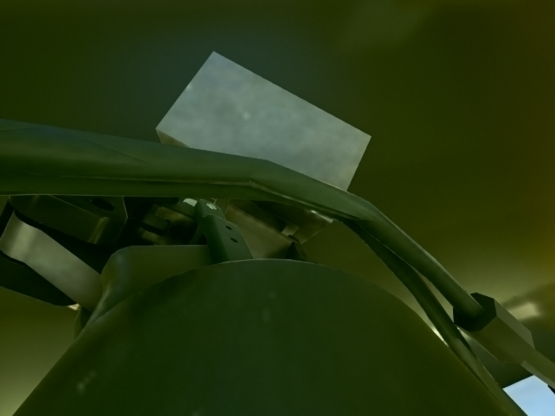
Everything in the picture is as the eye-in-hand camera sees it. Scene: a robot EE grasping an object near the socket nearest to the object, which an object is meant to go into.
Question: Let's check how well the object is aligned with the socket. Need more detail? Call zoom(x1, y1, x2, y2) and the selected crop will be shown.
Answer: zoom(140, 80, 380, 320)
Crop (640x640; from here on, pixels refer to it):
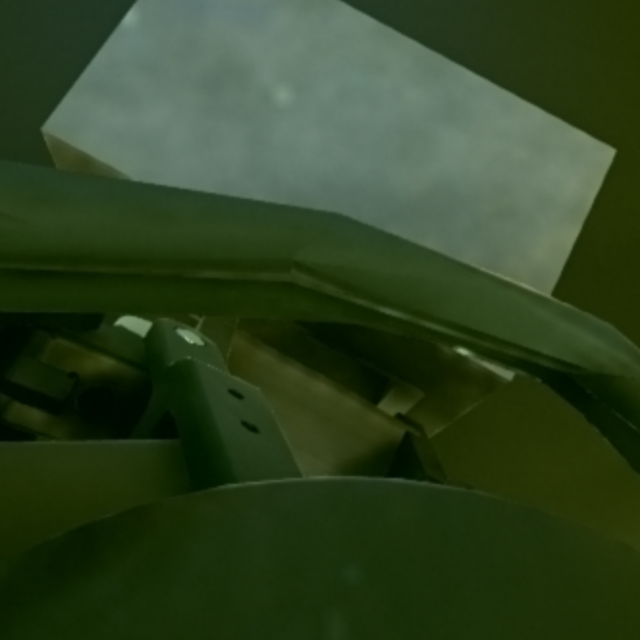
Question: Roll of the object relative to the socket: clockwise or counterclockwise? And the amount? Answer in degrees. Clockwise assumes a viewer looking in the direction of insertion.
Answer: clockwise, 11°
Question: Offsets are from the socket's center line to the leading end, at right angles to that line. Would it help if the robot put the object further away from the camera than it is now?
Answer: Yes
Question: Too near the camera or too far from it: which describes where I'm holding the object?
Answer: Too near the camera.
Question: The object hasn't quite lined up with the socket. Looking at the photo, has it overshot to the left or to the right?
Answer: It has overshot to the right.
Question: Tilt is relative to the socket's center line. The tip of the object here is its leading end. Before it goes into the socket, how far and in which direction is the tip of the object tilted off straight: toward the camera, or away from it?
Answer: 4° away from the camera
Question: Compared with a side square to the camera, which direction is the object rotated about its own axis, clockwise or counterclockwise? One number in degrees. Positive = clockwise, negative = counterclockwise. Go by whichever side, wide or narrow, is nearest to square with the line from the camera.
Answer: 9
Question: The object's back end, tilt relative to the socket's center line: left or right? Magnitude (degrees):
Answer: right, 1°
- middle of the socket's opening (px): (284, 344)
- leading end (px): (310, 386)
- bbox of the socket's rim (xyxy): [181, 267, 397, 410]
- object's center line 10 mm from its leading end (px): (289, 427)
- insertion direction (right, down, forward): [0.45, -0.84, 0.31]
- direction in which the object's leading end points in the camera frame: [0.42, -0.83, 0.38]
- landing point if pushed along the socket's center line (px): (332, 346)
